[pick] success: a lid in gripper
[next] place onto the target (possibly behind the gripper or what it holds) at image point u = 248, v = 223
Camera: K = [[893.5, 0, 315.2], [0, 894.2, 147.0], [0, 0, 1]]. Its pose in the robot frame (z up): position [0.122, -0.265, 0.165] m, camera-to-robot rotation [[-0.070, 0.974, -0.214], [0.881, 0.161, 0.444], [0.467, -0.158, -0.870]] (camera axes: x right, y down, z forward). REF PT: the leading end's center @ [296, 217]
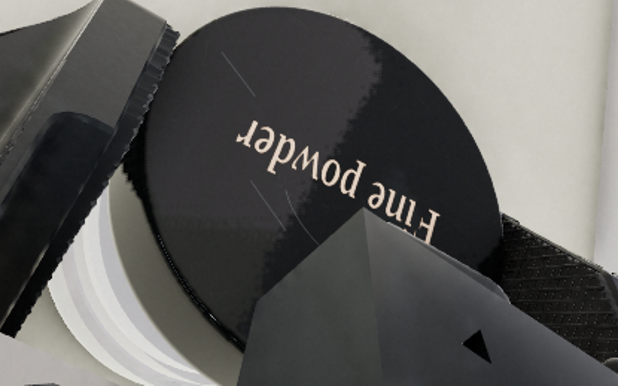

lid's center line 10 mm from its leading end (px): [335, 187]
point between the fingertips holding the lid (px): [327, 143]
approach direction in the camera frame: [-0.47, 0.16, 0.87]
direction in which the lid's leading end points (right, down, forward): [-0.50, 0.43, 0.75]
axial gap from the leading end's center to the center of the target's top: 16 mm
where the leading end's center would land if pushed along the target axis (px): [248, 226]
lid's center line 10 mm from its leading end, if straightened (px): [333, 209]
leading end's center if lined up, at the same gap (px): [297, 213]
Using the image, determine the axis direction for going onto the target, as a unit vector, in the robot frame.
[0.00, 0.00, -1.00]
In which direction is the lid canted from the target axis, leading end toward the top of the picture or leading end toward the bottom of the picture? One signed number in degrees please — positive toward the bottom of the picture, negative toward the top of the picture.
+16
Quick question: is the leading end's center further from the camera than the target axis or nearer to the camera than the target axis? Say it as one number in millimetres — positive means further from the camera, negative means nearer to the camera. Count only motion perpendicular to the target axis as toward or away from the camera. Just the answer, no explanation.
0
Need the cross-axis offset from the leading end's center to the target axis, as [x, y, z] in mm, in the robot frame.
[-0.4, 0.0, 0.0]
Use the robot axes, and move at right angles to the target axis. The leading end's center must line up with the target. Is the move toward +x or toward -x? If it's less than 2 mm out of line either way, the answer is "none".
none
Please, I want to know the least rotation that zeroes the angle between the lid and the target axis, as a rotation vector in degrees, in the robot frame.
[2, 17, 0]
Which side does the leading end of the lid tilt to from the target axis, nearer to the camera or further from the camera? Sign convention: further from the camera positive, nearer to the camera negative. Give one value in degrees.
-7
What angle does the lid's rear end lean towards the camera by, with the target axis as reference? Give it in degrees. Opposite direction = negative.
-7
